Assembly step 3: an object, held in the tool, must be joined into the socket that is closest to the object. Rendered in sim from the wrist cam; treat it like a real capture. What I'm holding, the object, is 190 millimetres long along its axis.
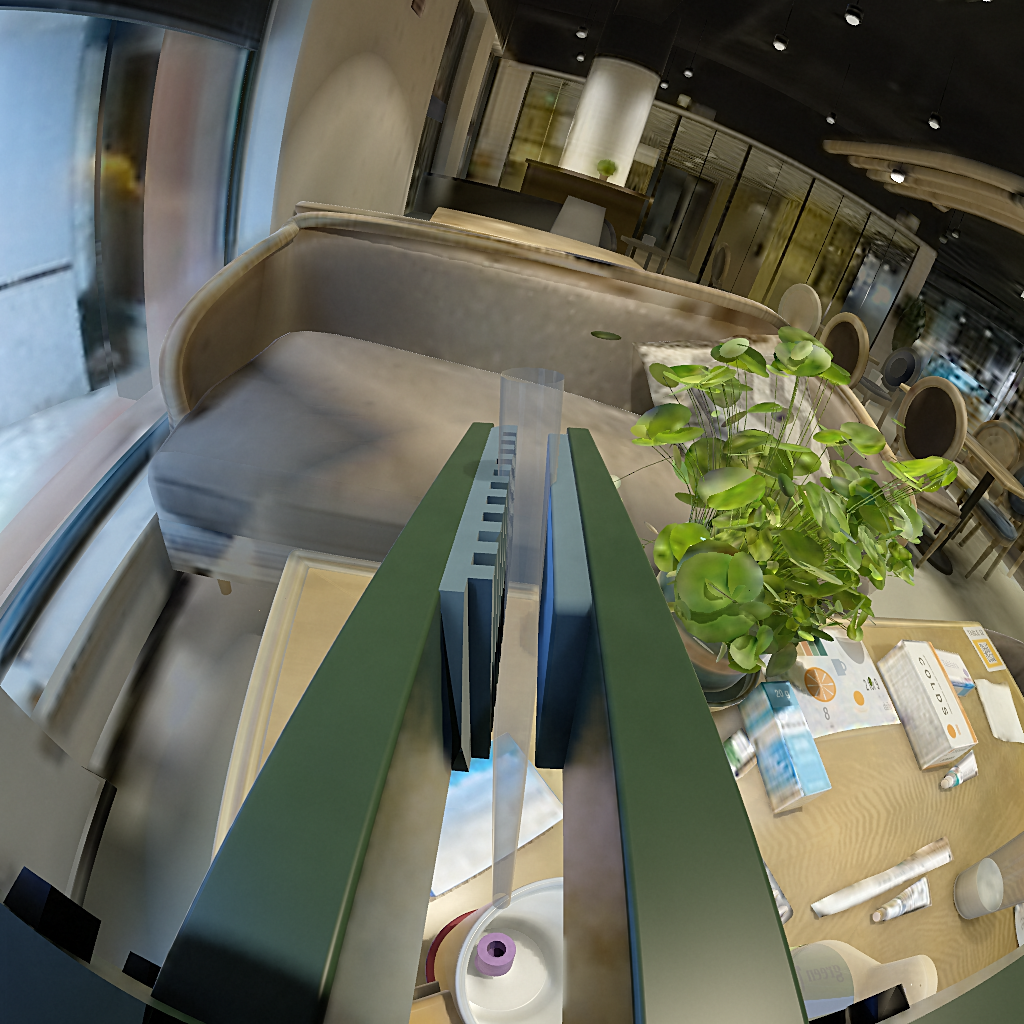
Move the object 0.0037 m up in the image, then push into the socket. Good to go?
No. That move goes the wrong way. Swing the object's rear end 3 deg up in the image, pivoting on its leading end. Shift the object 0.0037 m down in the image. Then slide it straight in.
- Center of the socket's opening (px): [496, 949]
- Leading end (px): [501, 901]
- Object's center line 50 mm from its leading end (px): [503, 861]
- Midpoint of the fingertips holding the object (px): [526, 495]
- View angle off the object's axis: 15 deg
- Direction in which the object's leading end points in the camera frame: [-0.03, 0.86, 0.51]
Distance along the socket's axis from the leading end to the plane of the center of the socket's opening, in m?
Hard to tell from nearly end-on: about 0.0600 to 0.0890 m. A look from the side would settle it.
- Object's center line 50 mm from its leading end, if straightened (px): [505, 854]
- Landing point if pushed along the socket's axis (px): [496, 942]
